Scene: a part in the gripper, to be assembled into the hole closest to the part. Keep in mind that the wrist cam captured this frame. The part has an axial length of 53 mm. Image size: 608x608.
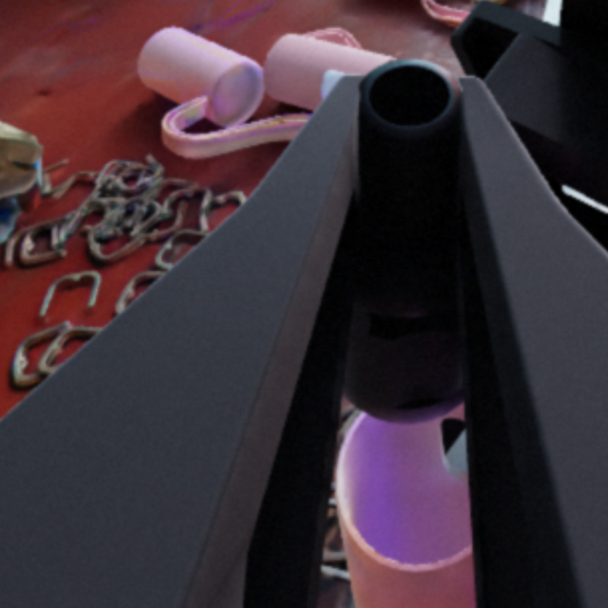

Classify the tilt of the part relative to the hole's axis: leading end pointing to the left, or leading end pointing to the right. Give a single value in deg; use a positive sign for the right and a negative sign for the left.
-4

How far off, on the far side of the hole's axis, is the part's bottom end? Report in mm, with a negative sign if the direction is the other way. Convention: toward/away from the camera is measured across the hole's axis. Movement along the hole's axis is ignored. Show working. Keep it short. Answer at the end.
Leading end at x=408, y=332, hole at x=423, y=466
Gap along the axis ≈ 28.8 mm
Pushed straight in, it lands at x=423, y=455
Its miss has a component of 10.3 px further from the camera
Scale that way ≈ 6.09 px/mm
Offset = 10.3 / 6.09 = 1.7 mm
So: 1.7

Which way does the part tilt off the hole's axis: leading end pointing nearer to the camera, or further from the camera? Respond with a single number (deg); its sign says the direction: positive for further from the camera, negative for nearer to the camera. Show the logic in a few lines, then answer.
If it were straight, the part would be seen about 40° from end-on
It's seen about 30° from end-on
Its top leans 40 - 30 = 10° nearer to the camera, so its leading end points further from the camera
So: 10
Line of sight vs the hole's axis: 33 degrees
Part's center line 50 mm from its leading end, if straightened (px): x=374, y=67
